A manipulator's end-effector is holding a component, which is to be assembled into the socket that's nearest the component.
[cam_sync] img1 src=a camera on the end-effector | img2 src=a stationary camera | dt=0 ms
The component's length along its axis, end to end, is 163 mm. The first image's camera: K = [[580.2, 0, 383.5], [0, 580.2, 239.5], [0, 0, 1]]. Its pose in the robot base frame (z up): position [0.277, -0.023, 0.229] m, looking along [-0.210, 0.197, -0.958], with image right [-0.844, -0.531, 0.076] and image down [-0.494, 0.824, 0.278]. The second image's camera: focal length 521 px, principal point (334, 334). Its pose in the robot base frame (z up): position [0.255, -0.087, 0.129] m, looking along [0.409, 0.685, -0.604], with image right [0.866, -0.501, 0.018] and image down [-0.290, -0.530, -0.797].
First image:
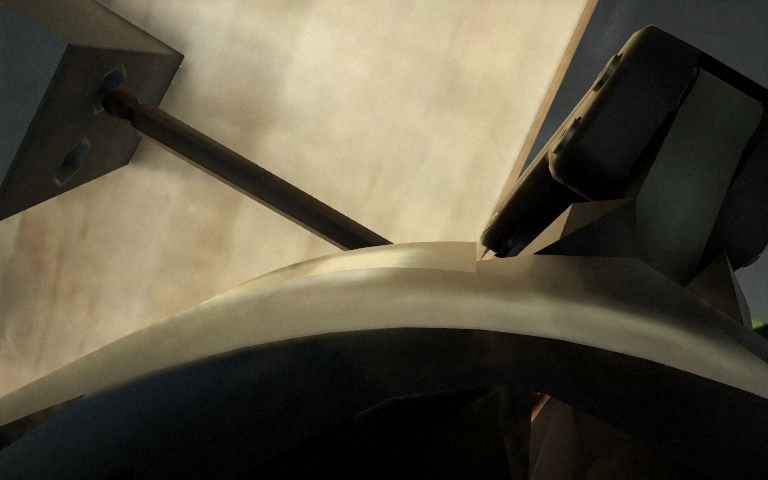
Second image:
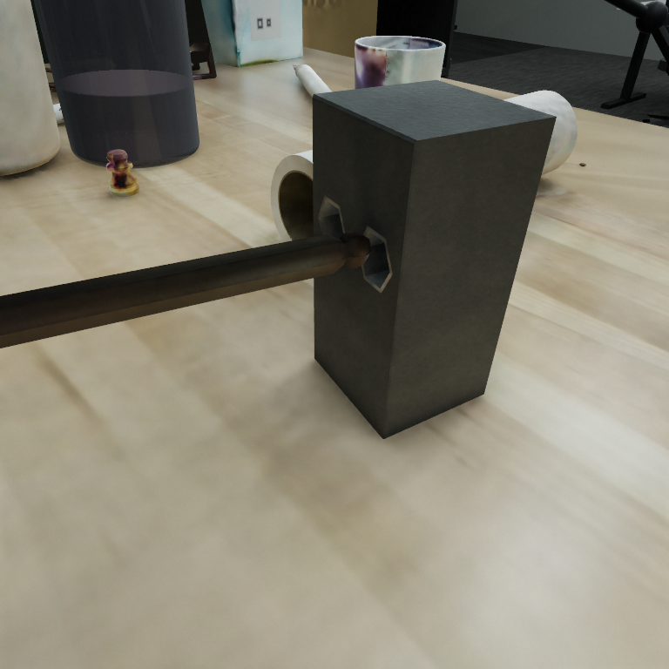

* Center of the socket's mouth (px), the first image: (109, 88)
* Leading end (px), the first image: (108, 98)
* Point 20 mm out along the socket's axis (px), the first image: (176, 128)
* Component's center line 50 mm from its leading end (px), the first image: (273, 194)
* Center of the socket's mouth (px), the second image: (374, 260)
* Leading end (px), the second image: (365, 246)
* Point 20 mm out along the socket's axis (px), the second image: (308, 278)
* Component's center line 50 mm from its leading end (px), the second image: (179, 284)
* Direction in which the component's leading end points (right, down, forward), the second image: [0.86, -0.25, 0.46]
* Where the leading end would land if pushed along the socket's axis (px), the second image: (371, 245)
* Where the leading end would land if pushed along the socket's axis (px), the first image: (101, 94)
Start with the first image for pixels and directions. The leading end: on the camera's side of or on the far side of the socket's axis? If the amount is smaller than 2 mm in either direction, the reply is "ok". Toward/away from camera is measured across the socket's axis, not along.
Camera's side
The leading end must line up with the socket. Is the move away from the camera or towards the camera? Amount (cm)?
Away, 0.33 cm
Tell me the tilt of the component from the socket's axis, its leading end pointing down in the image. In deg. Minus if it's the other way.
0.0
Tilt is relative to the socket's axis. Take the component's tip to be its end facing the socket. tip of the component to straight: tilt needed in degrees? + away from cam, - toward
-3.8°
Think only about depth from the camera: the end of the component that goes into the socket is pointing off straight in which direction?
Away from the camera
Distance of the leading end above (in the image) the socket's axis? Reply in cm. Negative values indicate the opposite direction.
-0.24
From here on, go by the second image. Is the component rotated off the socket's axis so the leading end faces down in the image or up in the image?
Down
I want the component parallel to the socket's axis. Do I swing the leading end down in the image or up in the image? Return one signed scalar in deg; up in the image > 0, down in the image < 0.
2.6
